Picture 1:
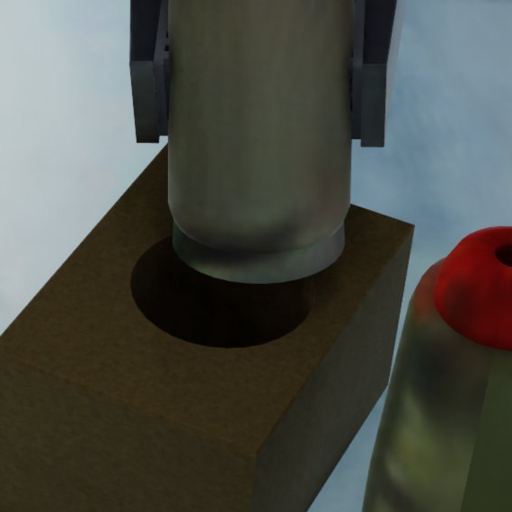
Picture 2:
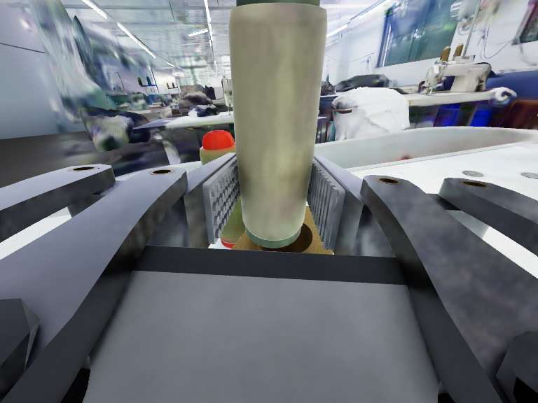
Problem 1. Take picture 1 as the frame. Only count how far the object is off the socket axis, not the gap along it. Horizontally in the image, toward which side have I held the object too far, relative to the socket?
The right.
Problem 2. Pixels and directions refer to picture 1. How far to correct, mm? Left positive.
7 mm
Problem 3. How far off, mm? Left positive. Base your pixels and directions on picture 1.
-7 mm
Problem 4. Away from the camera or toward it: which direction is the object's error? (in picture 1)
Away from the camera.
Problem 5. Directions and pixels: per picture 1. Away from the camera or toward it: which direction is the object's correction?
Toward the camera.
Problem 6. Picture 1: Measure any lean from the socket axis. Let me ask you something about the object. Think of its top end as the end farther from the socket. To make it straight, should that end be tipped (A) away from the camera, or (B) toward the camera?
B
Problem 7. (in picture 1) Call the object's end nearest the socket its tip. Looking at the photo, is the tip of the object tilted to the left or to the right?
To the right.
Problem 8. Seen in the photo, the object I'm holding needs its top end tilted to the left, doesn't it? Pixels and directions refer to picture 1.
No
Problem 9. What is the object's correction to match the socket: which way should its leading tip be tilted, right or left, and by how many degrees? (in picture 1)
Left, 4 degrees
